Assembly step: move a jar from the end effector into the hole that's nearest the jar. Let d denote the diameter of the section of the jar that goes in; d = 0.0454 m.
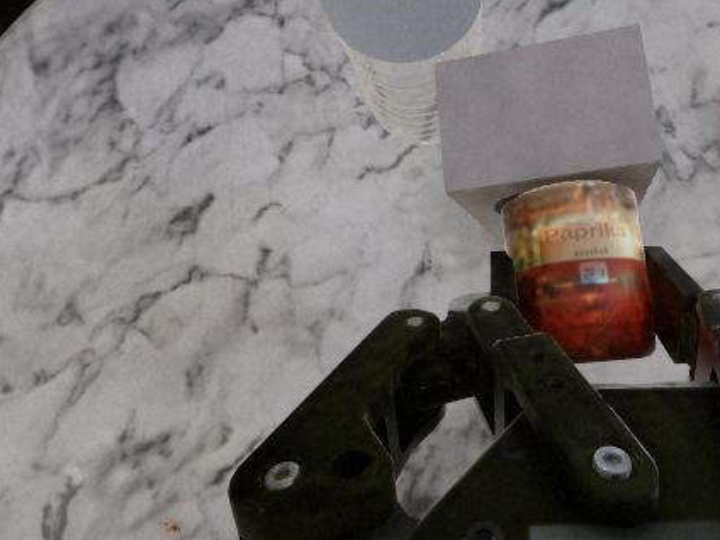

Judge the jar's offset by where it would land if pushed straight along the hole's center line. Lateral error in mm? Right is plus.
3.7 mm
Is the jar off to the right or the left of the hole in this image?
The right
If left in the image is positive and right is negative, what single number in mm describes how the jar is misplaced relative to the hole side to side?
-3.7 mm
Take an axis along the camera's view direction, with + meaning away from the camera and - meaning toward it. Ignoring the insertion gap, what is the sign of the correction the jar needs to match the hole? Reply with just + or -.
+
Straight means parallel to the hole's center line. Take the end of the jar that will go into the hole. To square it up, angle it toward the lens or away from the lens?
Toward the lens
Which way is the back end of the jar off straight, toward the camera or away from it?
Toward the camera, by 4°.
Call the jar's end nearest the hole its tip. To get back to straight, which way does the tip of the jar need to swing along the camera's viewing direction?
Toward the camera
